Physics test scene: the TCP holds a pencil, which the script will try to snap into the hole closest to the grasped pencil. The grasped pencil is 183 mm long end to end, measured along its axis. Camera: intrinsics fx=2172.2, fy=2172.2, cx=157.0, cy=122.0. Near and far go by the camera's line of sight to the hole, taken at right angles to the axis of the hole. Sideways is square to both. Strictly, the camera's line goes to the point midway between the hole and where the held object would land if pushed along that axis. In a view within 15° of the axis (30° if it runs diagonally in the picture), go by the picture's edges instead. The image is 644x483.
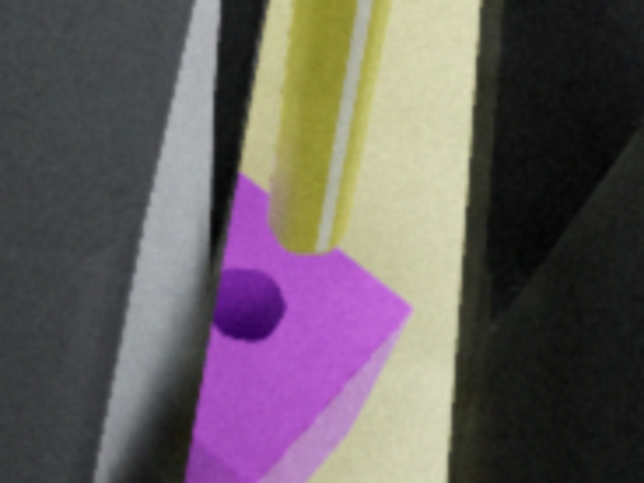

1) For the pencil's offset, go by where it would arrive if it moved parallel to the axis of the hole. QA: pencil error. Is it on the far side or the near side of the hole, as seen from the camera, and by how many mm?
Near side, 4 mm

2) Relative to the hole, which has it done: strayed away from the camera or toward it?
toward

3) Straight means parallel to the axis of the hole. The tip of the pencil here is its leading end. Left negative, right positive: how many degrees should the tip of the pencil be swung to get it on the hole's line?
-6°

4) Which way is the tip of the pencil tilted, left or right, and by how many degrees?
Right, 6 degrees

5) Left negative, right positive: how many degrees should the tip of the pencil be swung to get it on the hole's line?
-6°

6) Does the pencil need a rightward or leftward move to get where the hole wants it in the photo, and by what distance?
Leftward, 3 mm

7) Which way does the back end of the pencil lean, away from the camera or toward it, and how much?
Toward the camera, 5 degrees.
